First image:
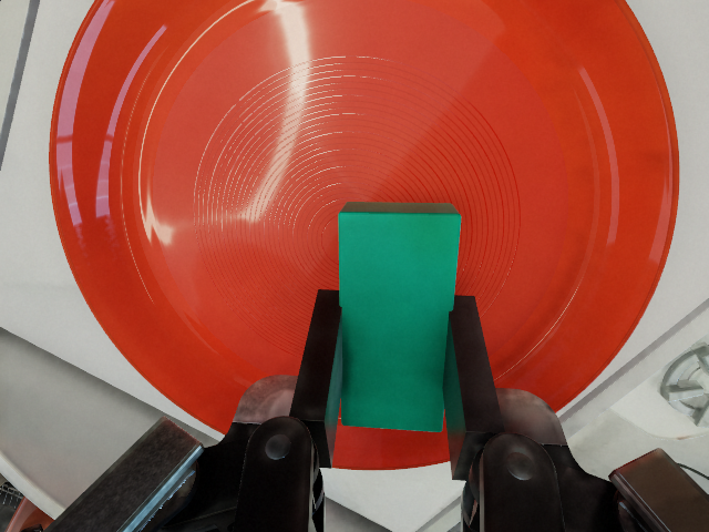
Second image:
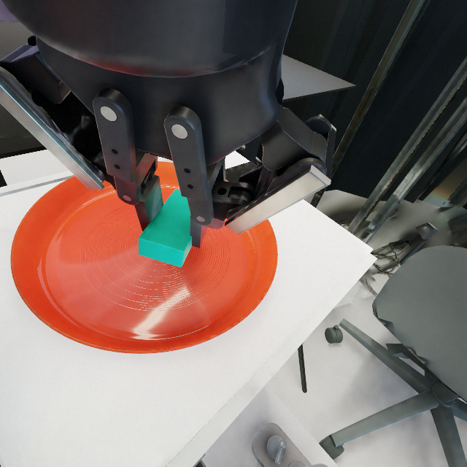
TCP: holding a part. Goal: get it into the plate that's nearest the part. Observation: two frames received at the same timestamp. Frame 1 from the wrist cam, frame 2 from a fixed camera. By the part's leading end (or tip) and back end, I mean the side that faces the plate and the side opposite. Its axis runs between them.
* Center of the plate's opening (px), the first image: x=343, y=261
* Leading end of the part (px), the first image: x=394, y=308
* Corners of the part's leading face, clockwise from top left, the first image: x=345, y=200, x=453, y=202, x=437, y=399, x=346, y=394
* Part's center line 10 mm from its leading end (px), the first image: x=394, y=324
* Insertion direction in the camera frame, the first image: [0.08, -0.40, 0.91]
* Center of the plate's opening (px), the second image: x=160, y=230
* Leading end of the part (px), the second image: x=177, y=232
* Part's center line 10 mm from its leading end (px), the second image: x=178, y=221
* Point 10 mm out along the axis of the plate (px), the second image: x=160, y=220
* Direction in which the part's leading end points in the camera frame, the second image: [-0.21, 0.75, 0.63]
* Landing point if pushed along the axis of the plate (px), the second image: x=175, y=244
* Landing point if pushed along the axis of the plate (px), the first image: x=394, y=287
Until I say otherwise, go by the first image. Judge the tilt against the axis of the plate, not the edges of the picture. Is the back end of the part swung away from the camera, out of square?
No
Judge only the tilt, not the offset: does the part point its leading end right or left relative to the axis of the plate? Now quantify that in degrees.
Right, 1°
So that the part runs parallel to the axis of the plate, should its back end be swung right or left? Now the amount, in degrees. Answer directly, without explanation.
Right, 1°
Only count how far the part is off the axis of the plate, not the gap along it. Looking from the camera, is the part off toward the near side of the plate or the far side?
Far side
